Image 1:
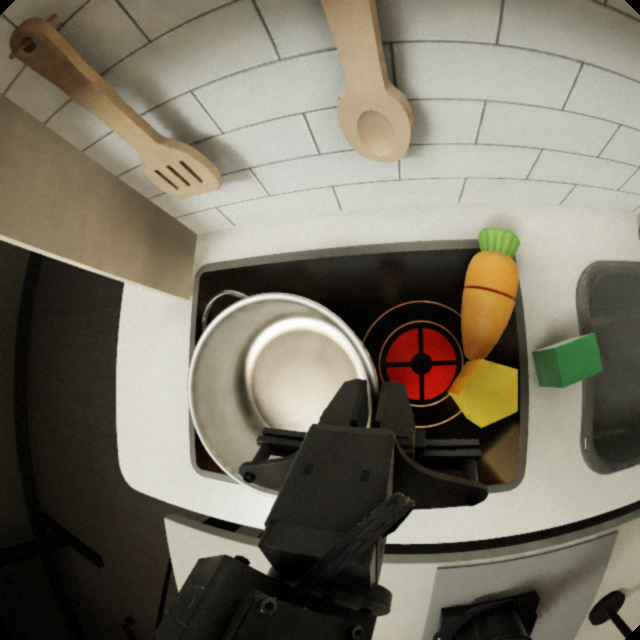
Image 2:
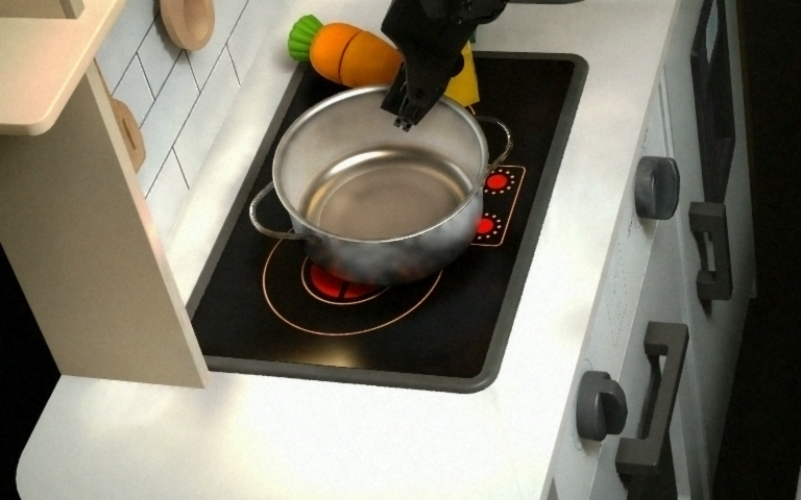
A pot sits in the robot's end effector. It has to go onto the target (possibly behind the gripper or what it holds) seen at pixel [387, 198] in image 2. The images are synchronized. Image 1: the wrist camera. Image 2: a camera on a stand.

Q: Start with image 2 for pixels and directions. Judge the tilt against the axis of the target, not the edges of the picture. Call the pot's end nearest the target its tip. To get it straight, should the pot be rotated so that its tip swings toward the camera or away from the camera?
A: Toward the camera

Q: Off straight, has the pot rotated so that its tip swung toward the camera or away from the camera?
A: Away from the camera

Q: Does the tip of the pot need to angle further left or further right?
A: Further right

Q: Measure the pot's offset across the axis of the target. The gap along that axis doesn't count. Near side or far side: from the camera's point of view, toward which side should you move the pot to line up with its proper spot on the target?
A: Far side

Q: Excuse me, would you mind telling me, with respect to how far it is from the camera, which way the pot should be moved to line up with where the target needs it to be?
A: Farther from the camera
